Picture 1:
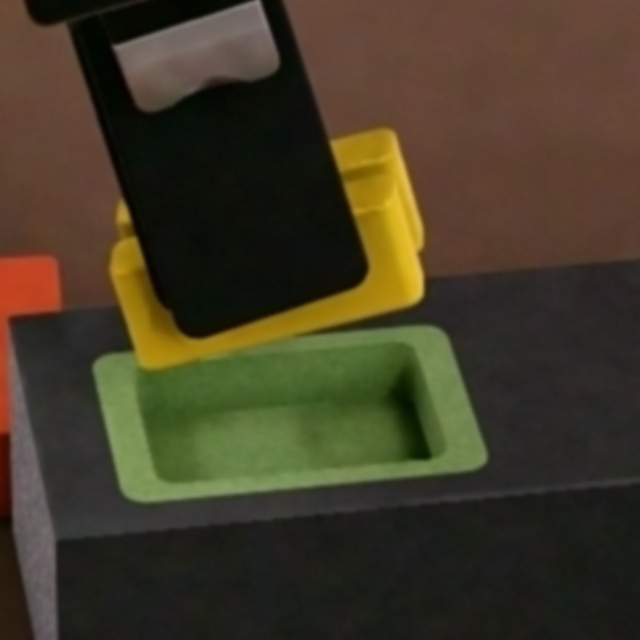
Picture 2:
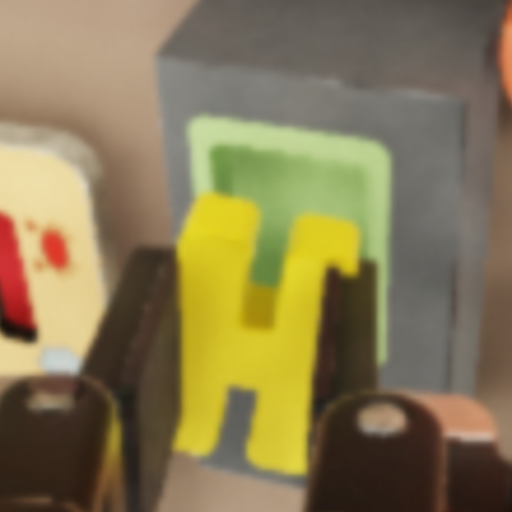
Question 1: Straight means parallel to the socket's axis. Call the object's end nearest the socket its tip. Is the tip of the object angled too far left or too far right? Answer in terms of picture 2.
Too far left

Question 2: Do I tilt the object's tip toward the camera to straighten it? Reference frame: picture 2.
Yes.

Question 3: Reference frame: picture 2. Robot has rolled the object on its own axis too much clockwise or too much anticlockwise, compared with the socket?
clockwise
